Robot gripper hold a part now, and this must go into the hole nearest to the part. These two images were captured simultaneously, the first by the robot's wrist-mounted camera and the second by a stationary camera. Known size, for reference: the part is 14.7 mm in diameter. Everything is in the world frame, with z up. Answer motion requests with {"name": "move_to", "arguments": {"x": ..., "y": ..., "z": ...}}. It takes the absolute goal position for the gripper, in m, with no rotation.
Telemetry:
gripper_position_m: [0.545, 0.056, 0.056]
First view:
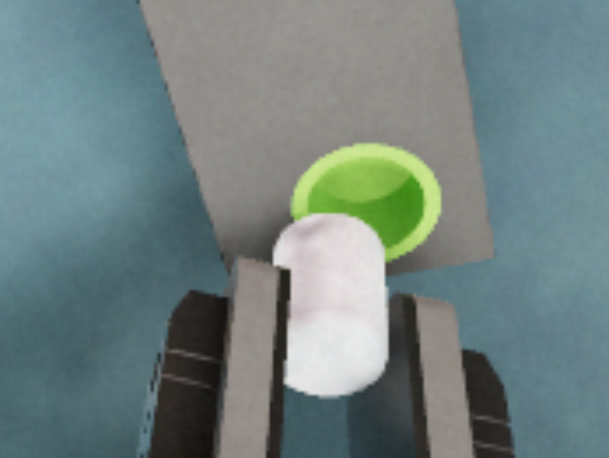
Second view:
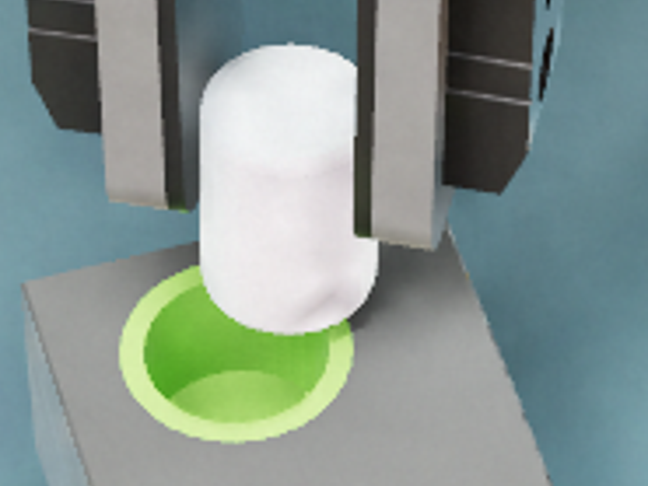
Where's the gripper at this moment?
[0.545, 0.056, 0.056]
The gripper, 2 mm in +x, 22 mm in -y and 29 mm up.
{"name": "move_to", "arguments": {"x": 0.547, "y": 0.034, "z": 0.085}}
